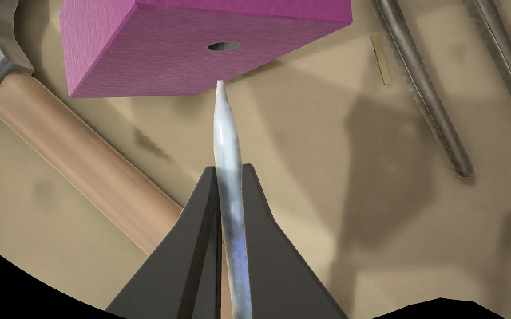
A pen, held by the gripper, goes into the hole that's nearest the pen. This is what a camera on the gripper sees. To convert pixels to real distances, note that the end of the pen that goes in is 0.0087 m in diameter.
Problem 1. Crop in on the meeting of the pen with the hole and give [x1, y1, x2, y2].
[80, 30, 280, 230]
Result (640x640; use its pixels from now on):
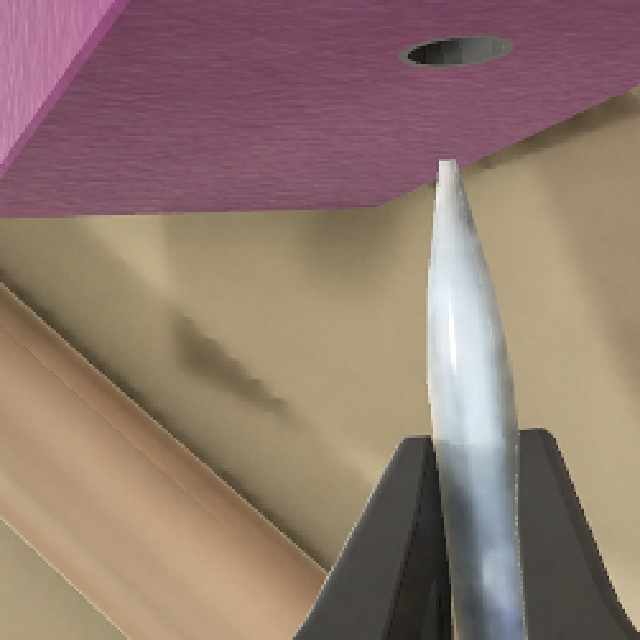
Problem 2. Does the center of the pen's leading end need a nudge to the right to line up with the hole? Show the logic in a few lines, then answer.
Leading end at (447, 159), hole at (455, 52)
Gap along the axis ≈ 9.9 mm
Pushed straight in, it lands at (436, 59)
Its miss has a component of 20.6 px to the left
Scale that way ≈ 10.24 px/mm
Offset = 20.6 / 10.24 = 2.0 mm
=> Yes
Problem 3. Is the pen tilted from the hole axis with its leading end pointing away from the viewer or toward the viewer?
Toward
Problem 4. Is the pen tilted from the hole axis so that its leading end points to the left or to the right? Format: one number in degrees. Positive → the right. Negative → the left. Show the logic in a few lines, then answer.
Leading end at (447, 159)
30 mm back along its center line: (478, 449)
If it were straight, that would be at (481, 463)
The difference has a component of 2.9 px to the left
At about 9.83 px/mm, that's 2.9 / 9.83 = 0.3 mm
Its back end leans asin(0.3 / 30) = 1° that way, so its leading end points to the right
=> 1
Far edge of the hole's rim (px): (456, 64)
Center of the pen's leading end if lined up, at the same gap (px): (467, 153)
